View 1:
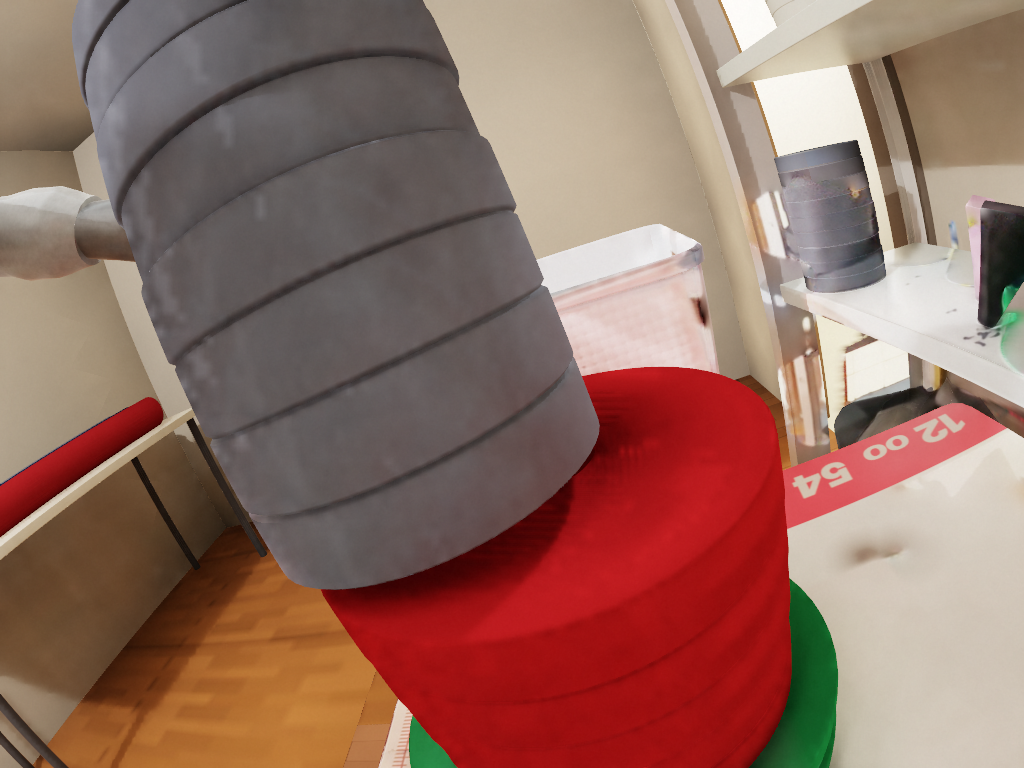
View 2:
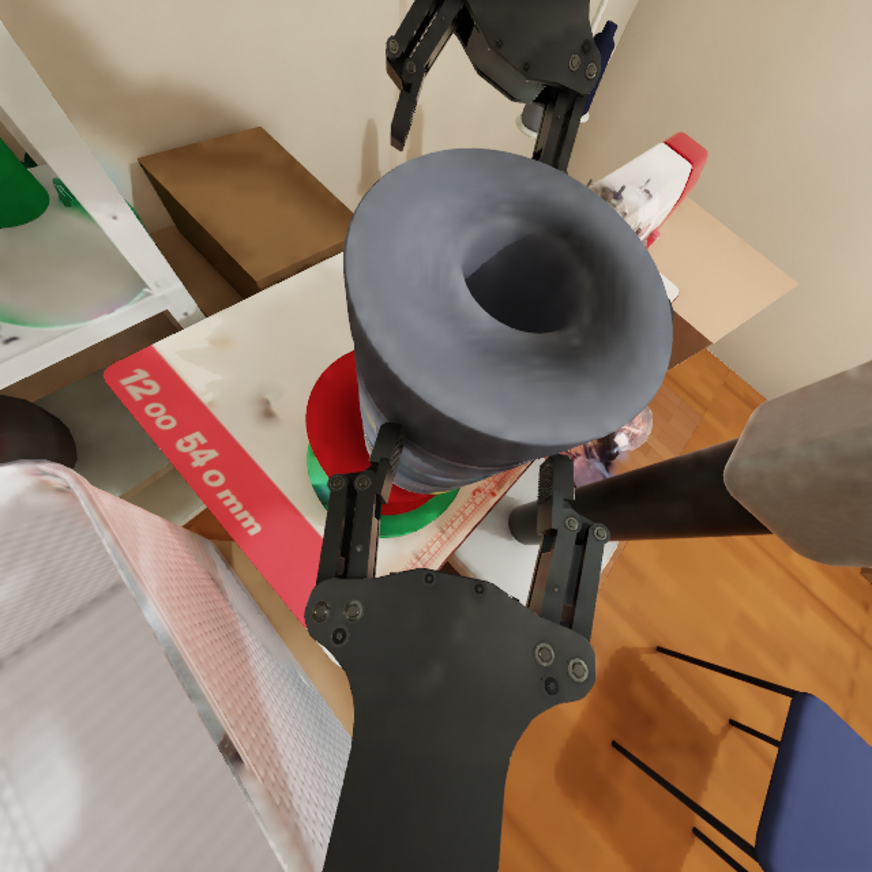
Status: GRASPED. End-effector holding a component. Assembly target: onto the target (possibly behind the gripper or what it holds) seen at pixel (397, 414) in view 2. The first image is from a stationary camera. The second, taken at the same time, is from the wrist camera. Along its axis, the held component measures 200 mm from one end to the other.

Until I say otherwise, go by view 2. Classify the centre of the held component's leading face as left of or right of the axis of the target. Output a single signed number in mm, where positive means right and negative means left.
+33.9
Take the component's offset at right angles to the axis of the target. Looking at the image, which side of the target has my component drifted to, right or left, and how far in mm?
Right, 33.9 mm
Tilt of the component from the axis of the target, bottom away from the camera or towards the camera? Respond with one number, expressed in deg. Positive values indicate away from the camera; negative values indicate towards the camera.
+5
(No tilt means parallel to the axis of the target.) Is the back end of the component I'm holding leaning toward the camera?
Yes.
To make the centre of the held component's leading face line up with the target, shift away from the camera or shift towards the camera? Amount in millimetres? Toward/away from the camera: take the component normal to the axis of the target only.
7.9 mm away
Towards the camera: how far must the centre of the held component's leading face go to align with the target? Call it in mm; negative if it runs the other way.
-7.9
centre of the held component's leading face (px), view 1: [435, 483]
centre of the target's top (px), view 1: [531, 463]
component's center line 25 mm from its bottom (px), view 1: [404, 421]
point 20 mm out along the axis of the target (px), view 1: [513, 414]
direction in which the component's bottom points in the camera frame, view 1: [0.38, 0.90, 0.21]
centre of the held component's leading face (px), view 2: [428, 430]
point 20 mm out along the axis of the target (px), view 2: [399, 406]
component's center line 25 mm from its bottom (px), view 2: [433, 422]
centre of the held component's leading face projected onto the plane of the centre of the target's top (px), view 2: [427, 433]
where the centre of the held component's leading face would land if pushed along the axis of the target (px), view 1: [442, 499]
